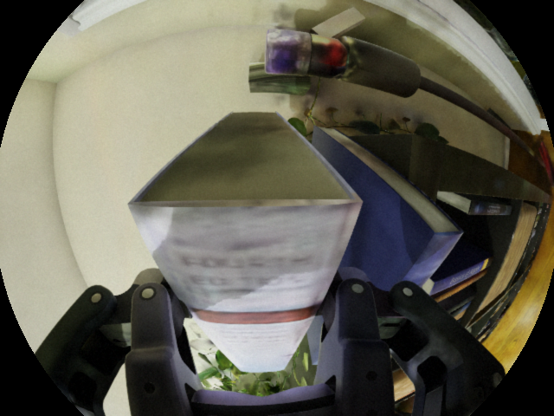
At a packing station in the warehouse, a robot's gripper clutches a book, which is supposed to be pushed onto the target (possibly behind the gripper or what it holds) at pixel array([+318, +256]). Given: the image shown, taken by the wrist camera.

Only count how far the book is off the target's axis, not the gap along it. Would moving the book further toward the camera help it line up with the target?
No
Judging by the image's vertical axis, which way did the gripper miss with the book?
Up
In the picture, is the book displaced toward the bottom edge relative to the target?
No
